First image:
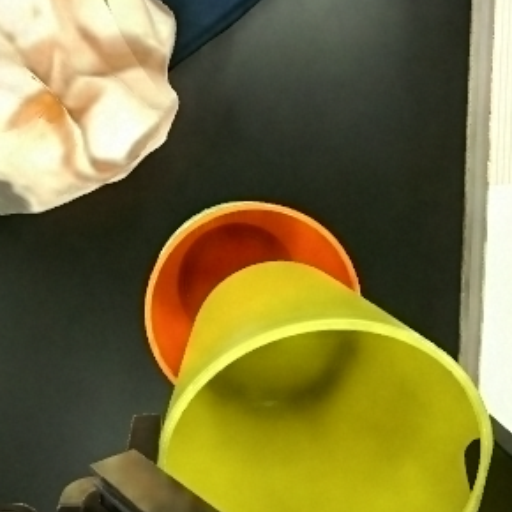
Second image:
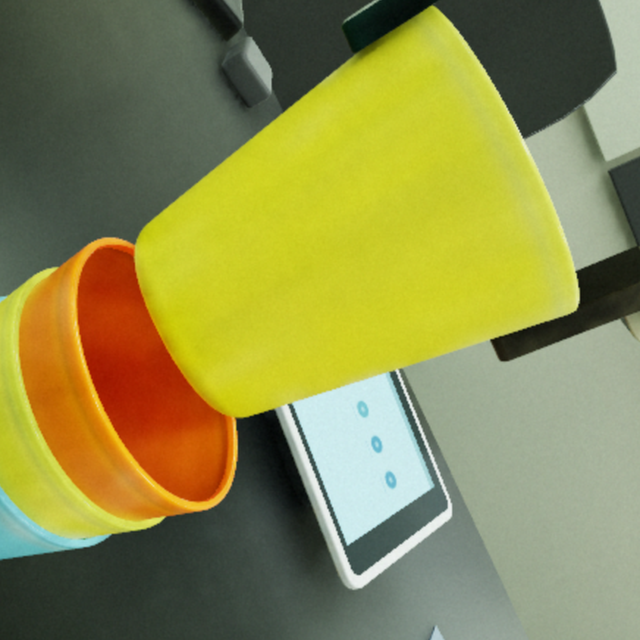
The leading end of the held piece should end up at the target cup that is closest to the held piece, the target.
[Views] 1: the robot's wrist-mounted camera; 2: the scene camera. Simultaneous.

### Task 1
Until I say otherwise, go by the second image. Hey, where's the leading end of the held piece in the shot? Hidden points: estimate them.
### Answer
[182, 329]
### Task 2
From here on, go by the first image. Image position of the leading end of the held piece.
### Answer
[273, 336]
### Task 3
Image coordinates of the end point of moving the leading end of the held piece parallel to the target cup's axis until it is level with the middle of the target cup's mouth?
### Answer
[270, 331]
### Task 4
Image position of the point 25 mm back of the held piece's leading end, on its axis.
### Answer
[284, 367]
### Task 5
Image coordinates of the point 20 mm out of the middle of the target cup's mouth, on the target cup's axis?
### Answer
[259, 324]
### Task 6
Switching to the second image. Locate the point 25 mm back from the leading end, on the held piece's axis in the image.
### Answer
[265, 284]
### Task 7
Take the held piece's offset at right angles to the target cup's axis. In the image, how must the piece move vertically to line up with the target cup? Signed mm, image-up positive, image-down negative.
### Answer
-8.0 mm
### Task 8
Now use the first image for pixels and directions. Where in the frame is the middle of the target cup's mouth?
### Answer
[253, 313]
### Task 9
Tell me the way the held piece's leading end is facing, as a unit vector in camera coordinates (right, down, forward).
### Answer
[-0.02, -0.39, 0.92]
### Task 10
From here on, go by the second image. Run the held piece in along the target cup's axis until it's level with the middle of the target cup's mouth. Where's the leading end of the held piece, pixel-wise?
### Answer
[159, 340]
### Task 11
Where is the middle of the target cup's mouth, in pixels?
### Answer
[164, 370]
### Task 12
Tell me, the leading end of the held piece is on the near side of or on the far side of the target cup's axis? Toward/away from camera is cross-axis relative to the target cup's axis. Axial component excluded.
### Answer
Far side
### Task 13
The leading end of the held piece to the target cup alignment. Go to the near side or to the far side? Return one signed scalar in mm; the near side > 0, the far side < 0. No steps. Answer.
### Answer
4.4
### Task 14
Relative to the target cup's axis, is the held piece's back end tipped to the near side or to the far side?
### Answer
Far side
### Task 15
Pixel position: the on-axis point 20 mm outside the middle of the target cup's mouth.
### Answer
[228, 342]
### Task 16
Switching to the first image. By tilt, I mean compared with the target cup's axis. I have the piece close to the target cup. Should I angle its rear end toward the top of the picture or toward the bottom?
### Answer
Top
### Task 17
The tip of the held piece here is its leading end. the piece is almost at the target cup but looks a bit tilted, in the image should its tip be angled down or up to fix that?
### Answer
its tip should be angled down.
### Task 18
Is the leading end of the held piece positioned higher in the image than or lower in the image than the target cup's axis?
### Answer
Lower
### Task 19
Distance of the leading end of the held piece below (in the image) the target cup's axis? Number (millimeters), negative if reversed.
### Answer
6.5
